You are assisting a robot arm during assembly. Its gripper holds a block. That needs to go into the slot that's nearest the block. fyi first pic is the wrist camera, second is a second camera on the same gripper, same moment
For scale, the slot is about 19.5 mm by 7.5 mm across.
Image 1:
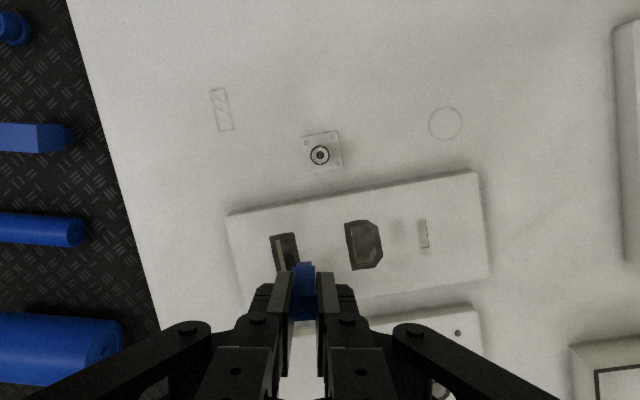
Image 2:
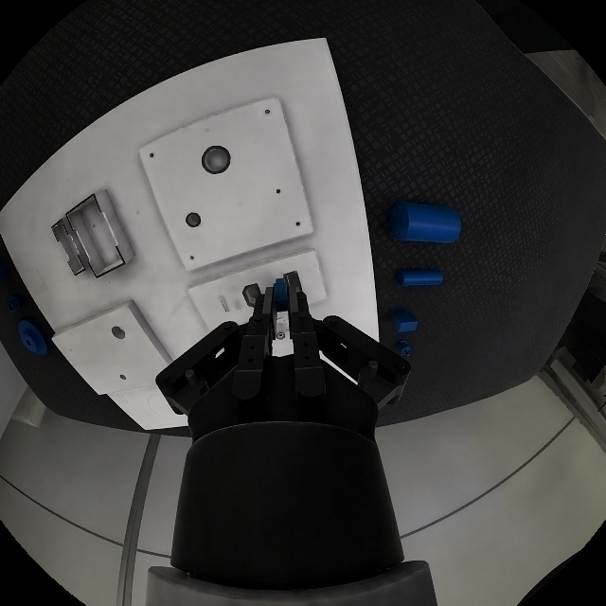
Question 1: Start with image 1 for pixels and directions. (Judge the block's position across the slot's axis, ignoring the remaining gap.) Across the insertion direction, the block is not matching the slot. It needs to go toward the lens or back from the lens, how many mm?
Toward the lens, 1.9 mm.
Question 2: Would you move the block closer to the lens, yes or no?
Yes
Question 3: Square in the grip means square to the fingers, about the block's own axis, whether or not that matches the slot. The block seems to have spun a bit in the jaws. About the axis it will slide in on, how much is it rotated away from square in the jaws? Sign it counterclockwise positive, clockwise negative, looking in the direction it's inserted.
6°
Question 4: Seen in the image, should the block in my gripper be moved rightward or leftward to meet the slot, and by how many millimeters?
Leftward, 11.7 mm
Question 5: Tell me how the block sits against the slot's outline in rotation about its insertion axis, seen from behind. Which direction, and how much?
Clockwise, 6 degrees
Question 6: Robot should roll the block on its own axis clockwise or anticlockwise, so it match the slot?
anticlockwise
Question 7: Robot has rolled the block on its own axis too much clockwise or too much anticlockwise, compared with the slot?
clockwise
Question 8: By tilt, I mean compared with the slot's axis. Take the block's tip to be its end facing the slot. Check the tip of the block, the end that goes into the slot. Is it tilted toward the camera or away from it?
Away from it
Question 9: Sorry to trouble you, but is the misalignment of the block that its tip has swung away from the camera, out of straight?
Yes
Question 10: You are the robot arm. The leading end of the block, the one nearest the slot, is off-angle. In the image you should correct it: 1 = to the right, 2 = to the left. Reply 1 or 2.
1
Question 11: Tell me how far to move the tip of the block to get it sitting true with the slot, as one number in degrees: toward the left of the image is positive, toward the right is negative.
-4°
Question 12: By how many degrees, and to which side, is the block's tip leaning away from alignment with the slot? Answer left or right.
4 degrees, left
